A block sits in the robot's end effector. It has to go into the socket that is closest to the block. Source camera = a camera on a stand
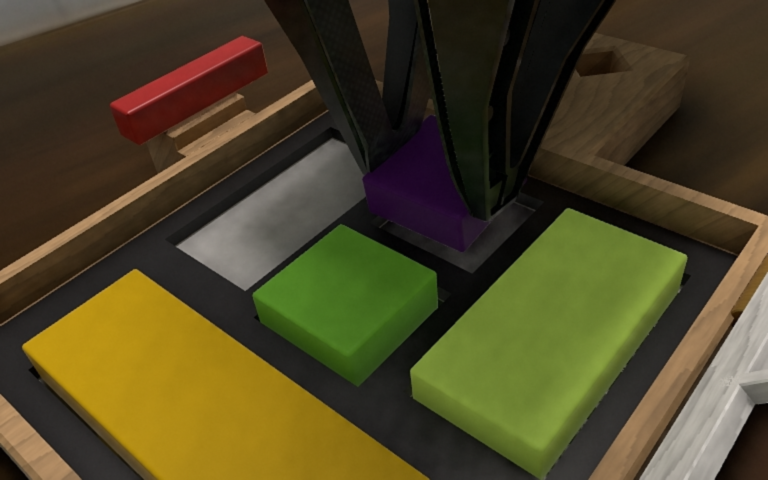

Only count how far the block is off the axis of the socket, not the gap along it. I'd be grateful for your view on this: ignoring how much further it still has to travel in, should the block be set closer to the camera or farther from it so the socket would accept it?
closer

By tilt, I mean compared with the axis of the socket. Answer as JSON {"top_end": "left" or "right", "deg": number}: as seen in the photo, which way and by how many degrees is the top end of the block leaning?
{"top_end": "left", "deg": 4}

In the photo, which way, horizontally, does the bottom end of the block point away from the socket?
Right

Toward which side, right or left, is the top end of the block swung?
left

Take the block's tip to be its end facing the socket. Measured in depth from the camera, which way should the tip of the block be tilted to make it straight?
Toward the camera

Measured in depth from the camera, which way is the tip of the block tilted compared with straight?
Away from the camera

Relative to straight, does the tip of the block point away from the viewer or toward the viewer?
away

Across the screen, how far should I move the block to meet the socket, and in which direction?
2.0 mm to the right

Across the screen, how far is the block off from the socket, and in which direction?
2.0 mm to the left

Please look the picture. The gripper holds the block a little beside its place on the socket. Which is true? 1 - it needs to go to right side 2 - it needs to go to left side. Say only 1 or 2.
1
